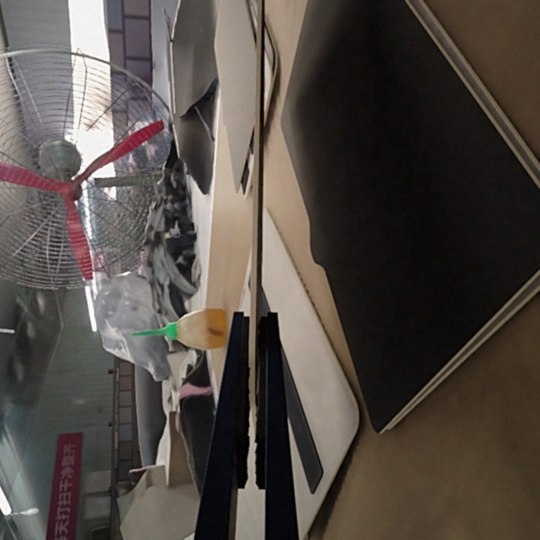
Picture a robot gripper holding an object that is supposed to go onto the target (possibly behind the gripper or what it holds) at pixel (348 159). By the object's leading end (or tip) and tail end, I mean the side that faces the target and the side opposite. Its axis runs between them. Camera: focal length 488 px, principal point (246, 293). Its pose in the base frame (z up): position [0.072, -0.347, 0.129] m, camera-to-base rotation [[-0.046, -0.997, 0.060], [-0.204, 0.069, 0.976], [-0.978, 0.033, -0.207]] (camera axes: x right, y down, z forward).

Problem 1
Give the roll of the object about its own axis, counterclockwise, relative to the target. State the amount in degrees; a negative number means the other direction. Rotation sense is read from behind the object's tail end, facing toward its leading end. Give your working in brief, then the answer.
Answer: Across its leading end, its midline runs from (258, 430) to (264, 7)
Matched to the target, that would run from (257, 410) to (264, 51)
So it's rolled about 13° clockwise
Answer: -13

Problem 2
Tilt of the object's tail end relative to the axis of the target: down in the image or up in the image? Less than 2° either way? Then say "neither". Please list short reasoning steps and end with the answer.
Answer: Leading end at (262, 177)
10 mm back along its center line: (244, 177)
If it were straight, that would be at (245, 177)
The difference has a component of 0.4 px down in the image
At about 1.79 px/mm, that's 0.4 / 1.79 = 0.2 mm
Its tail end leans asin(0.2 / 10) = 1° that way, so its leading end points up in the image
Answer: neither

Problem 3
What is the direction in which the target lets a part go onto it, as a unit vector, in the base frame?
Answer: [0.00, 0.00, -1.00]

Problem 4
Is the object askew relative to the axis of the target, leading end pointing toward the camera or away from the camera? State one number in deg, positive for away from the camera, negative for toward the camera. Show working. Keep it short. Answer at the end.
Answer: If it were straight, the object would be seen about 76° from end-on
It's seen about 91° from end-on
Its tail end leans 91 - 76 = 15° away from the camera, so its leading end points toward the camera
Answer: -15

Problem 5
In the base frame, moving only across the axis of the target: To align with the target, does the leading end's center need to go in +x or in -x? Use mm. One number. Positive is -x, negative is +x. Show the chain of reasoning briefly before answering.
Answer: Move down in the image ≈ -11.1 mm, along [-0.95, 0.31, 0.00]
Move away from the camera ≈ 1.5 mm, along [0.31, 0.95, 0.00]
x: -11.1 × -0.95 + 1.5 × 0.31 = 11.0 mm
Answer: -11.0

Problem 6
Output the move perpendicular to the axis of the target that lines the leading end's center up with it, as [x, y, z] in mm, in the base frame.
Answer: [11.0, -2.1, 0.0]

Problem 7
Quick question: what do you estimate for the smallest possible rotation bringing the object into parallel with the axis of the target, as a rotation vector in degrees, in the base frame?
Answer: [14, -3, 0]

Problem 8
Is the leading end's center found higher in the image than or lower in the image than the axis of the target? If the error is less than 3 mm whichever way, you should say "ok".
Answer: lower

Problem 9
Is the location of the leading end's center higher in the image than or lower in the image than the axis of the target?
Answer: lower

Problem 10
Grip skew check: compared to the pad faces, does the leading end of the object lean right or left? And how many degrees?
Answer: Can't tell exactly from this view: probably between 81° right and 118° right. A closer look or another angle would help.

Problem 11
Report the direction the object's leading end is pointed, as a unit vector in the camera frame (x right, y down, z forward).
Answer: [1.00, 0.01, -0.04]

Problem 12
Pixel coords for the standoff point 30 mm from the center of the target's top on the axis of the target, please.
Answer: (299, 158)

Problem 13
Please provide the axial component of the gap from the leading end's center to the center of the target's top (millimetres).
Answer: 52.6 mm

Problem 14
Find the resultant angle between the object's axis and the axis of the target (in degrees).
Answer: 15°
